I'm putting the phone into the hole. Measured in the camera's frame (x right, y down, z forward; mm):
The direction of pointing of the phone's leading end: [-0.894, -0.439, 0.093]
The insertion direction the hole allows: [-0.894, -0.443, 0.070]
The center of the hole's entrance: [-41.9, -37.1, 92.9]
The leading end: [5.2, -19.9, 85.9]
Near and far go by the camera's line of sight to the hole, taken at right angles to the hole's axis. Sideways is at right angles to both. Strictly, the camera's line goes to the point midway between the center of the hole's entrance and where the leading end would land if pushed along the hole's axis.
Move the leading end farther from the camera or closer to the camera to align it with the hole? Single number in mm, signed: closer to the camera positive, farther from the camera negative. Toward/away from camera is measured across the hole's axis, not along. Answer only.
-2.4
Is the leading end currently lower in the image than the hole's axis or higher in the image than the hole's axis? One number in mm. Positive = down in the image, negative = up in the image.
-6.1
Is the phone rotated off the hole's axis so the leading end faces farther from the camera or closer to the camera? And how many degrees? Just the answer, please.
farther, 1°
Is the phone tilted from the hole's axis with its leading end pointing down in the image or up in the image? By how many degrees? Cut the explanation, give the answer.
0°
